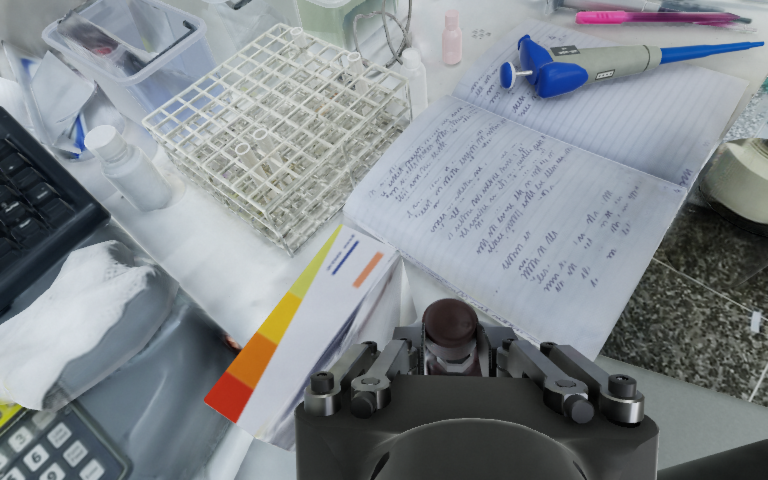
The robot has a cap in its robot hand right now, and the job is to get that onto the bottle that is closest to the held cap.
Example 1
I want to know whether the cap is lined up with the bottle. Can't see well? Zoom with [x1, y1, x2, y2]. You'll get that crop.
[390, 300, 510, 420]
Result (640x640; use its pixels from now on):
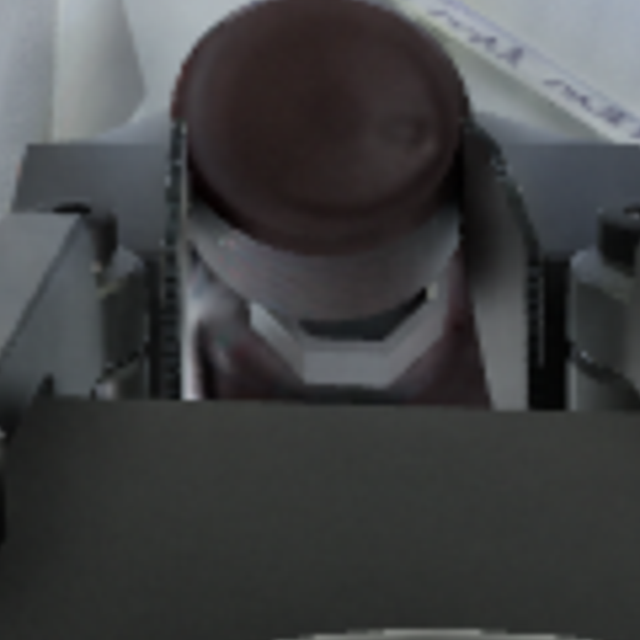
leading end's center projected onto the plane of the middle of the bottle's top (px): (322, 299)
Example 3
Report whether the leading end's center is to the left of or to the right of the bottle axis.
left
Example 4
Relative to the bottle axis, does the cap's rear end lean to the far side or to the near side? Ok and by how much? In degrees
far side, 7 deg
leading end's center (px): (321, 189)
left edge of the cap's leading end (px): (177, 183)
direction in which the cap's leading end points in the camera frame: [0.10, 0.63, 0.77]
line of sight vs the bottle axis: 19 deg
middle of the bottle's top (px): (348, 256)
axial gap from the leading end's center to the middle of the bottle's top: 32.9 mm
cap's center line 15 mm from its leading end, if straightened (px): (321, 129)
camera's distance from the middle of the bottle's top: 27.1 cm
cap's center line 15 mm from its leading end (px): (323, 111)
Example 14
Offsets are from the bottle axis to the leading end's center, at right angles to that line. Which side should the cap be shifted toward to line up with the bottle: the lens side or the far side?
the far side
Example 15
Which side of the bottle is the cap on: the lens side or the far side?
the lens side
